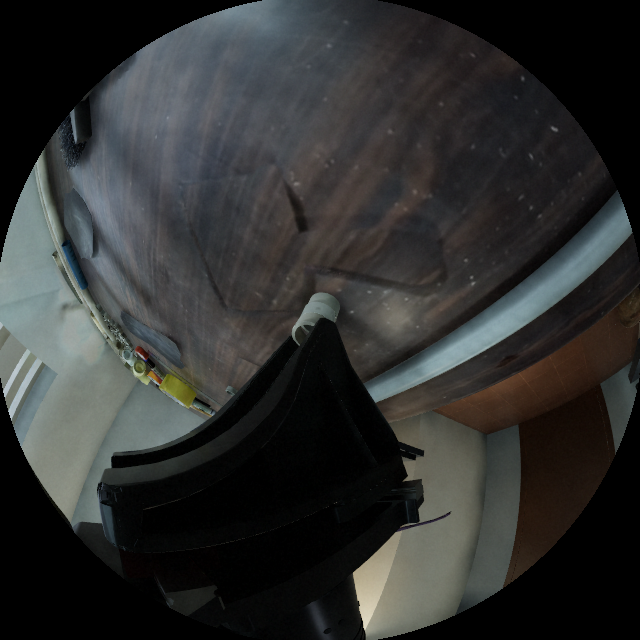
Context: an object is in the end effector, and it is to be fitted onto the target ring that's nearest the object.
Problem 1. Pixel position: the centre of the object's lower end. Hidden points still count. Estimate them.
(314, 327)
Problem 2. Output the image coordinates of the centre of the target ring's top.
(315, 324)
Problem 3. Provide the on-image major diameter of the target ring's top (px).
34
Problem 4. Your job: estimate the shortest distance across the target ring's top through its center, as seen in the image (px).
22
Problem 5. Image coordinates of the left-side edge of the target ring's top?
(299, 318)
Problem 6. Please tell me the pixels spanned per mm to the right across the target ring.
1.6
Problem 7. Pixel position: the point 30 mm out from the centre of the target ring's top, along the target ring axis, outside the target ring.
(298, 364)
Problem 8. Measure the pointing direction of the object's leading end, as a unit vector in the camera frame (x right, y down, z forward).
[0.27, -0.52, 0.81]
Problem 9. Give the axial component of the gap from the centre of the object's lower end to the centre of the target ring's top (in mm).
3.8
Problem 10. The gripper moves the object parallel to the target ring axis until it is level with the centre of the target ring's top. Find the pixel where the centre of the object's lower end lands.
(316, 322)
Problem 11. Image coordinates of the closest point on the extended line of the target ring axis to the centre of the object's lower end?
(313, 329)
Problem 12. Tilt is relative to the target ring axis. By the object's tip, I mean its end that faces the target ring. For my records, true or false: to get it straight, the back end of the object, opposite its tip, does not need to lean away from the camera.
False
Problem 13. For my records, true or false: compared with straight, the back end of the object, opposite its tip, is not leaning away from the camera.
True
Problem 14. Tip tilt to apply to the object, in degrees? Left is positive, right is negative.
+4°
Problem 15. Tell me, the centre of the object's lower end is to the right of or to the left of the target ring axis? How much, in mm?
0.2 mm right
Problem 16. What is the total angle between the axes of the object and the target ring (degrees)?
13
